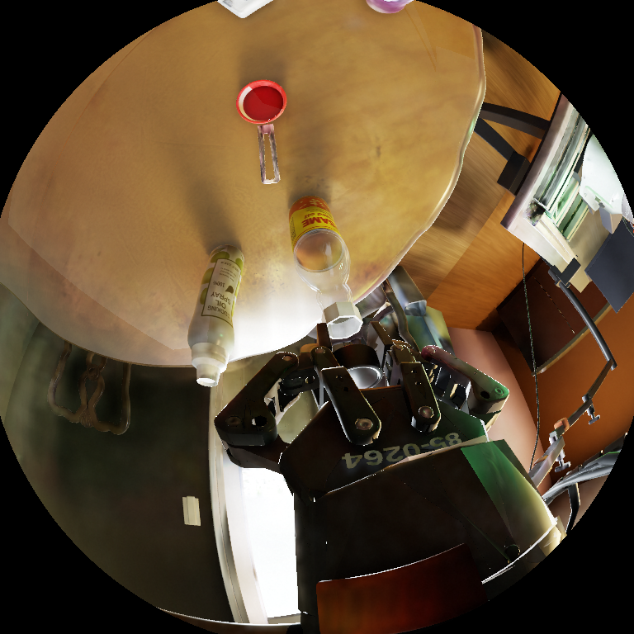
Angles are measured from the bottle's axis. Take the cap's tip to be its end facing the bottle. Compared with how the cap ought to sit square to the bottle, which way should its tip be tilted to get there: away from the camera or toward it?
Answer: Toward it
